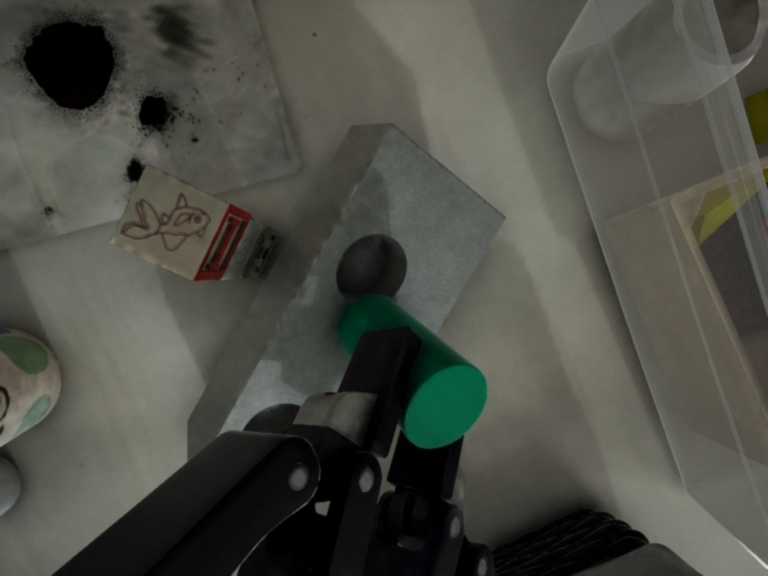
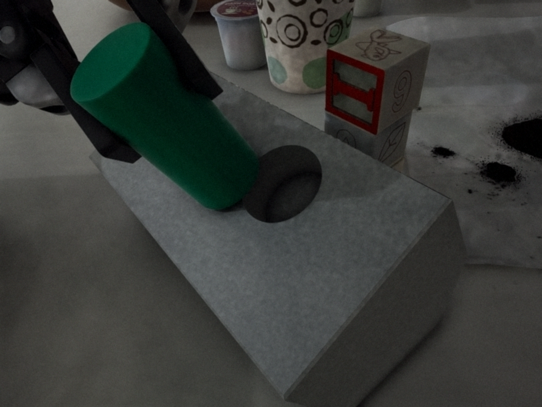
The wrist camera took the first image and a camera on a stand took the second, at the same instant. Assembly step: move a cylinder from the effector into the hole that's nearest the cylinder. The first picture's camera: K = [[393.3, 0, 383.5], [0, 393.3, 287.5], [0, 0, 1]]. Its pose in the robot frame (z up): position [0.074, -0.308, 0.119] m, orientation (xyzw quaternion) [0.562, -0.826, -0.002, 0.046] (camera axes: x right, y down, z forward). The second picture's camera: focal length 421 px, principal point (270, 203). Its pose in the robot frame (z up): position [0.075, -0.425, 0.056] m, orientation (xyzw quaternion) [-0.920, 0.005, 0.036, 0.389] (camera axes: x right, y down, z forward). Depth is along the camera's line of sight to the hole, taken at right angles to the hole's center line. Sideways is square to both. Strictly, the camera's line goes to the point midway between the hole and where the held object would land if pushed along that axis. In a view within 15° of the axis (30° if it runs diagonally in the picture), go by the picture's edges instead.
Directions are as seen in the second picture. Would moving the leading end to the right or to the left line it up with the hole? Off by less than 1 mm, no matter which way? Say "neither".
right
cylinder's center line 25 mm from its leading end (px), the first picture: (394, 353)
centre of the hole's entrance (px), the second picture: (280, 182)
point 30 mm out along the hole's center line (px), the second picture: (235, 131)
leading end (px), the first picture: (369, 325)
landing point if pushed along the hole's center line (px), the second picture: (229, 179)
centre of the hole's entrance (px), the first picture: (372, 272)
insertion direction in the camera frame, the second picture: [0.46, 0.46, 0.76]
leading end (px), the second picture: (226, 176)
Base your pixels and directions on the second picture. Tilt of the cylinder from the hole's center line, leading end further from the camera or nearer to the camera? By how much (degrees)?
1° nearer
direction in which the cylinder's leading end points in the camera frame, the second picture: [0.46, 0.48, 0.75]
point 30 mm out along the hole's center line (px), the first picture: (407, 297)
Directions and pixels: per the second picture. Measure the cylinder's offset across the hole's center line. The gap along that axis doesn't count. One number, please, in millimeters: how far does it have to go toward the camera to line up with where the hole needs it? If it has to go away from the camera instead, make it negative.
+19.2 mm
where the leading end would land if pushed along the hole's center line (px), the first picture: (367, 323)
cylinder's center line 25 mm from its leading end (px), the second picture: (186, 136)
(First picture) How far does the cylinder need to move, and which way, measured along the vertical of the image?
17.5 mm toward the top
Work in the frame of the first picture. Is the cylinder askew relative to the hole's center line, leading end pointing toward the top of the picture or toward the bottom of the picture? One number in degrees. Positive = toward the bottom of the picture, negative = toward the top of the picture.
-1
